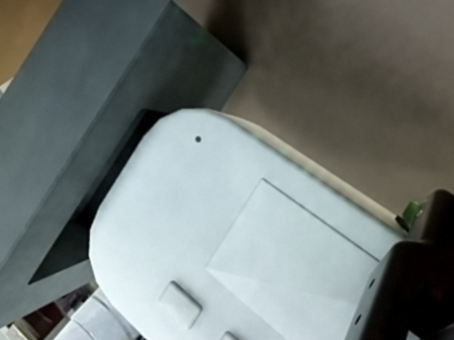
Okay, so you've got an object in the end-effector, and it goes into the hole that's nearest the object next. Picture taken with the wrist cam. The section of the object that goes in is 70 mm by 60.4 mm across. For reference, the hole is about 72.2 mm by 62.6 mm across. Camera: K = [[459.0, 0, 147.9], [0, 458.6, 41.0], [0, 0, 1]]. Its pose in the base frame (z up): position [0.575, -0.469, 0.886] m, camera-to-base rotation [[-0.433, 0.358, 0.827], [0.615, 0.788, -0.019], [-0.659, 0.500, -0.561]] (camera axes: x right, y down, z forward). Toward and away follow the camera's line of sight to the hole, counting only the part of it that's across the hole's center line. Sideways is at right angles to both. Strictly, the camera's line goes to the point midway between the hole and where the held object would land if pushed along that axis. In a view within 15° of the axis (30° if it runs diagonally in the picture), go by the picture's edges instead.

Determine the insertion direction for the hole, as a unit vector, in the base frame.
[0.51, -0.86, 0.00]
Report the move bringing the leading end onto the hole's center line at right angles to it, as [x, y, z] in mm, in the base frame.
[8.2, 4.8, 11.2]
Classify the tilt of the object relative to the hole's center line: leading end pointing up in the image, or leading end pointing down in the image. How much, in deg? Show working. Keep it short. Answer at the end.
Leading end at [153, 167]
50 mm back along its center line: [264, 255]
If it were straight, that would be at [263, 257]
The difference has a component of 2.1 px up in the image
At about 2.98 px/mm, that's 2.1 / 2.98 = 0.7 mm
Its rear end leans asin(0.7 / 50) = 1° that way, so its leading end points down in the image
Answer: 1° down
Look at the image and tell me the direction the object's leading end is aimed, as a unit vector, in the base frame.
[0.51, -0.86, 0.01]
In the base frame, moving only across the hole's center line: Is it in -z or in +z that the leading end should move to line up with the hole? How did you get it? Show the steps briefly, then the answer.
Move down in the image ≈ 14.0 mm, along [0.34, 0.20, 0.92]
Move away from the camera ≈ 4.2 mm, along [0.79, 0.46, -0.40]
z: 14.0 × 0.92 + 4.2 × -0.4 = 11.2 mm
Answer: +z
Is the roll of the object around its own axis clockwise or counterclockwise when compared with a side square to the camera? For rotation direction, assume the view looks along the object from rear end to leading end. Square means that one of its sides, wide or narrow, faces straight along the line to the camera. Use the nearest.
Counterclockwise
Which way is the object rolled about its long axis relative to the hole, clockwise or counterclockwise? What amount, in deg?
0°
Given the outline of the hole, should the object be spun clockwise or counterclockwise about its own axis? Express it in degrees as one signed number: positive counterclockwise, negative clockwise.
0
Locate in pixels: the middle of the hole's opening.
[123, 190]
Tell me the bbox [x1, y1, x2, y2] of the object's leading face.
[85, 116, 203, 225]
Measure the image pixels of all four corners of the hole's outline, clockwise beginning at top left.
[141, 107], [195, 118], [110, 249], [25, 286]
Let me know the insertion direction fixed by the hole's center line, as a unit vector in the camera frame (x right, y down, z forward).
[-0.75, -0.50, 0.44]
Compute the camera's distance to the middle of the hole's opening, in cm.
19.2 cm
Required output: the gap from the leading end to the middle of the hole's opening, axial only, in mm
5.2
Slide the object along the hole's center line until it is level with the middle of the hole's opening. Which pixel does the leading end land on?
[143, 159]
